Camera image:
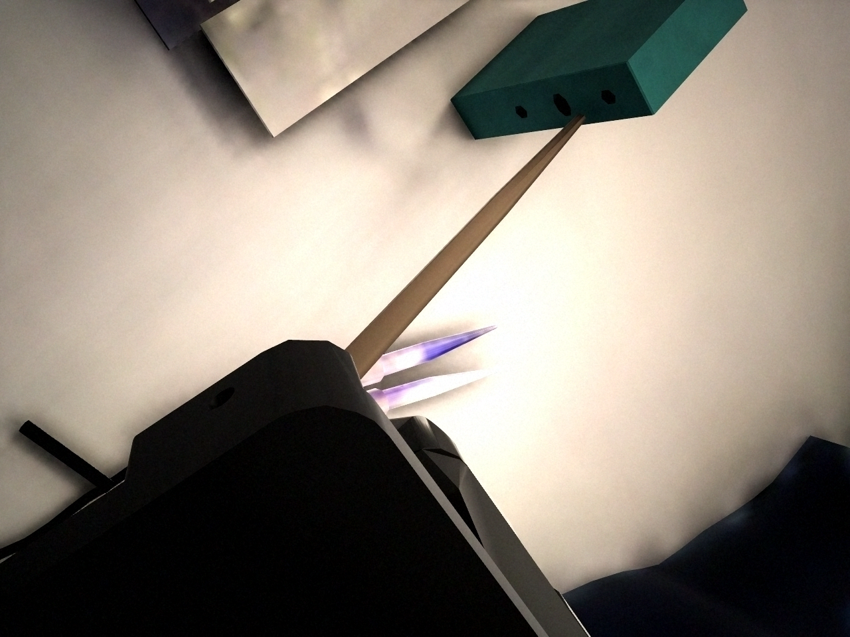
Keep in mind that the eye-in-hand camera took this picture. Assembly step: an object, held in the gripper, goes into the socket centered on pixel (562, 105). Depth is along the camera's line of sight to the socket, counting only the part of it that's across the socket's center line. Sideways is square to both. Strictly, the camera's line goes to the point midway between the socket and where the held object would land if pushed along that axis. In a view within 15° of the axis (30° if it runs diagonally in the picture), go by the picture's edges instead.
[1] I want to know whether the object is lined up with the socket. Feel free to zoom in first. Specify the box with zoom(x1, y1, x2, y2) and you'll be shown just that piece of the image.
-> zoom(480, 40, 660, 220)
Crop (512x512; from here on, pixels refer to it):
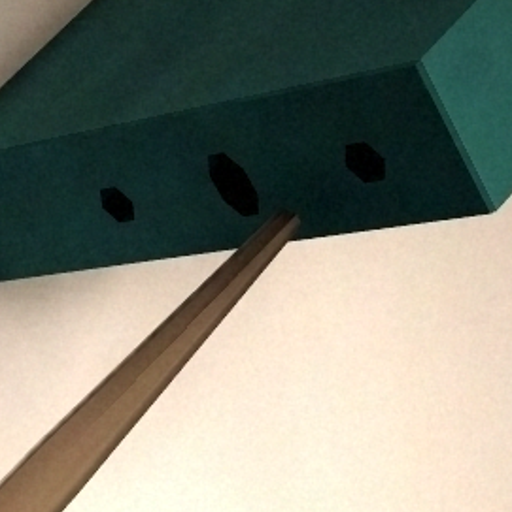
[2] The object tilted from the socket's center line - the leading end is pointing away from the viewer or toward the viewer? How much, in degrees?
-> away, 1 degree
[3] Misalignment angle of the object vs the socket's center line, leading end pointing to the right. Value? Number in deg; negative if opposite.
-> 0
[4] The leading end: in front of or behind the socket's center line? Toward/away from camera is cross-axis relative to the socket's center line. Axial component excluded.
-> in front
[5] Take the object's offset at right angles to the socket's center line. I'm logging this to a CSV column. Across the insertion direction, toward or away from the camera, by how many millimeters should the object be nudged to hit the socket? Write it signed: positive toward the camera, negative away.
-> -6.4
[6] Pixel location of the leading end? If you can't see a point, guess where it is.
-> (287, 220)
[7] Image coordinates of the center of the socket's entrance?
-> (233, 185)
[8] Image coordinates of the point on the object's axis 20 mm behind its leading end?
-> (158, 359)
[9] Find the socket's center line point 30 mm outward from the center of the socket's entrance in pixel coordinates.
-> (35, 389)
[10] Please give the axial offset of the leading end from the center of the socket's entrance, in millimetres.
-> 3.5 mm
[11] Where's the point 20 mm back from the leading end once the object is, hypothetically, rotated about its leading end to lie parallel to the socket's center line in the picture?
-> (155, 360)
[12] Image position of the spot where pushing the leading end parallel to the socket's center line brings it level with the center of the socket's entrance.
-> (309, 197)
